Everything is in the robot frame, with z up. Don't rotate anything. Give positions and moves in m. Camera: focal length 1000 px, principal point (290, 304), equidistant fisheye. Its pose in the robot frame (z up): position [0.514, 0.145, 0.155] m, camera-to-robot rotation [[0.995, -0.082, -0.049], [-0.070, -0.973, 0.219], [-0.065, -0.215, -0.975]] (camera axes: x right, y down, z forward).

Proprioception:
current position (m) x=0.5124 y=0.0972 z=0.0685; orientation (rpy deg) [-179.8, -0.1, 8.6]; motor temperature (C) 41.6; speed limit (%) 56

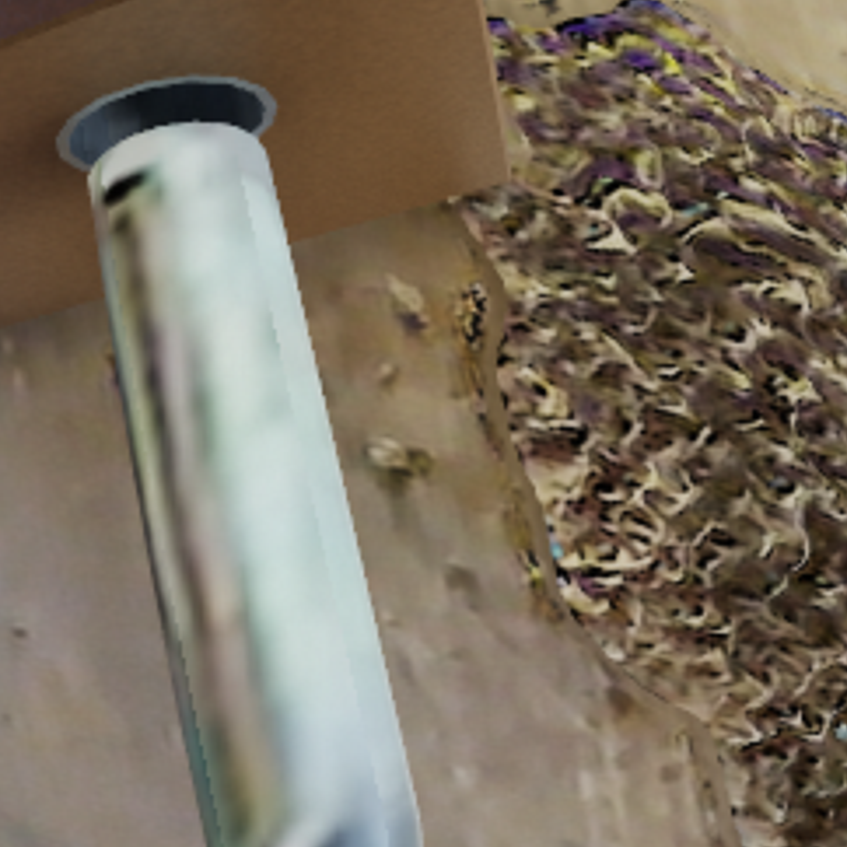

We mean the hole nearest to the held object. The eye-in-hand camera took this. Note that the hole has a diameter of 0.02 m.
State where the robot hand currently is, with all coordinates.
x=0.5124 y=0.0972 z=0.0685
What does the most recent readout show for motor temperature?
41.6 C
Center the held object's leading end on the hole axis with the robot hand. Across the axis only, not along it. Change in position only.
x=-0.0002 y=0.0000 z=-0.0003
